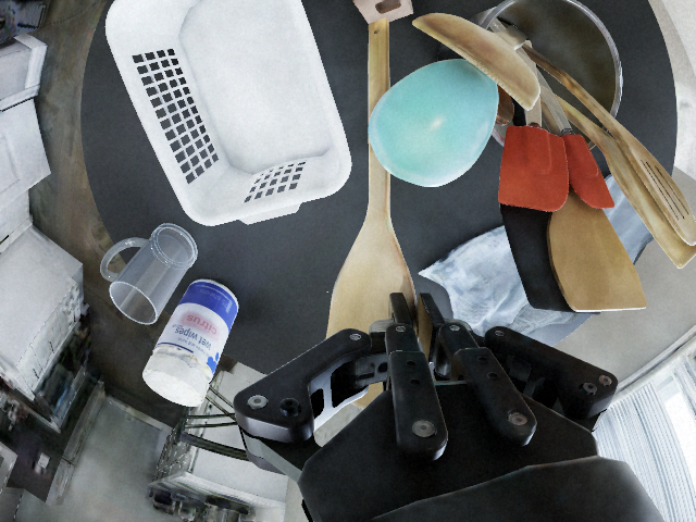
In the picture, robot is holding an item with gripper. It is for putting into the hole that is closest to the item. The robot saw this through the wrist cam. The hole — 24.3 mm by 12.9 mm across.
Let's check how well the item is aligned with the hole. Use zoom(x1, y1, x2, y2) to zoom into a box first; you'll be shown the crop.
zoom(330, 0, 440, 110)
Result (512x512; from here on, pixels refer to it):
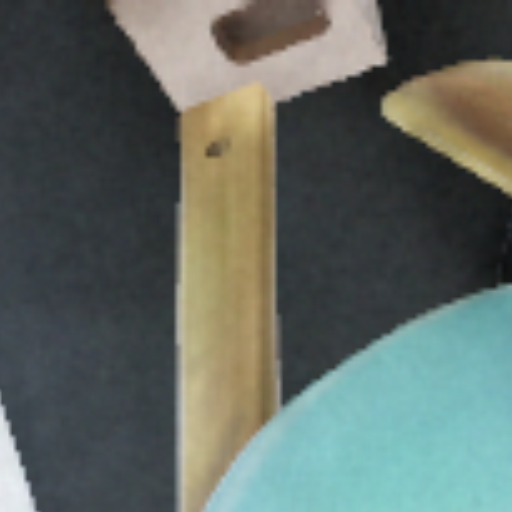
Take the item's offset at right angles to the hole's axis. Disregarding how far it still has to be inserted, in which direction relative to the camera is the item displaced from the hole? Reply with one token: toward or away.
away
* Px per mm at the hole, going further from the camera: 4.1
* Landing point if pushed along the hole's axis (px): (226, 71)
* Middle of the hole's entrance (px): (270, 25)
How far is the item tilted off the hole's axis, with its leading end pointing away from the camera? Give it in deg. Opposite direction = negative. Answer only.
-8
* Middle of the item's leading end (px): (226, 103)
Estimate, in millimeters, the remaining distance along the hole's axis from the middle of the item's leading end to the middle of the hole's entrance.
Unclear from this far: roughly 0 to 29 mm. A closer look would settle it.
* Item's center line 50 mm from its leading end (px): (226, 256)
